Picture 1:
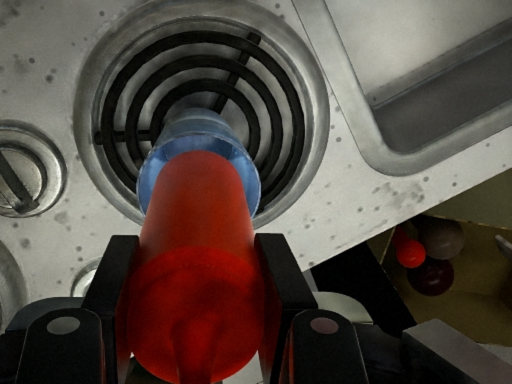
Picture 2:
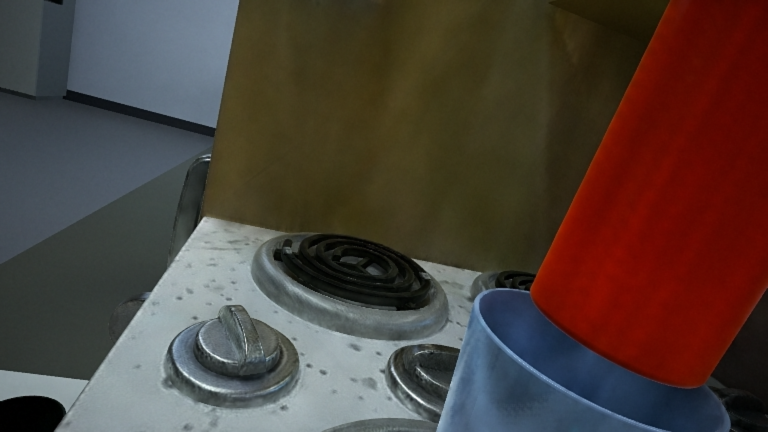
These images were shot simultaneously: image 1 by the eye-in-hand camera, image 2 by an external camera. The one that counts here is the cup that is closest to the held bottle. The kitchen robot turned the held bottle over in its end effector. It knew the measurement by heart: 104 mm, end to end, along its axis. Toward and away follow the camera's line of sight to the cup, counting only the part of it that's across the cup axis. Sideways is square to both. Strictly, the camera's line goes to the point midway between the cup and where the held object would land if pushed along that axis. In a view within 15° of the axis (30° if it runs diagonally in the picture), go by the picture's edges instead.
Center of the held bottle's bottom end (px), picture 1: [199, 191]
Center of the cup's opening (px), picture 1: [199, 192]
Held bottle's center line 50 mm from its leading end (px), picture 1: [197, 251]
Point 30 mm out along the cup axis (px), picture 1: [200, 228]
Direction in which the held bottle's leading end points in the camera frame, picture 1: [-0.10, -0.34, 0.93]
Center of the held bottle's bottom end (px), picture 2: [607, 333]
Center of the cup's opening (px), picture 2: [588, 347]
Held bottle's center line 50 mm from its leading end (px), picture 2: [743, 88]
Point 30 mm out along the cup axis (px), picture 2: [651, 208]
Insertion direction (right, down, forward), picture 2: [-0.28, 0.93, 0.23]
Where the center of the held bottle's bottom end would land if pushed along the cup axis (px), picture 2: [599, 351]
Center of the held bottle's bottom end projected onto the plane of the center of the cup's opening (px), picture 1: [199, 187]
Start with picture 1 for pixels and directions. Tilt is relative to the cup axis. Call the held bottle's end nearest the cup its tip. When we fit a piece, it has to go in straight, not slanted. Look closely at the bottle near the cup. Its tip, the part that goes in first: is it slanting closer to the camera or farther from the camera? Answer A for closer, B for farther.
B
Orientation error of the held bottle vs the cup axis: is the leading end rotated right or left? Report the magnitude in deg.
Right, 1°
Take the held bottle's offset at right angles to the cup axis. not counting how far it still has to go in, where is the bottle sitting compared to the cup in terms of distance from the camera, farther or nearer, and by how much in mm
nearer, 2 mm
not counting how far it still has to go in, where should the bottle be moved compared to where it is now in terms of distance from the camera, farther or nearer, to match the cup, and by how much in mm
farther, 2 mm
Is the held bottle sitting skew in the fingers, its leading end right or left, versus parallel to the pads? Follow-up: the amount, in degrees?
Right, 1°
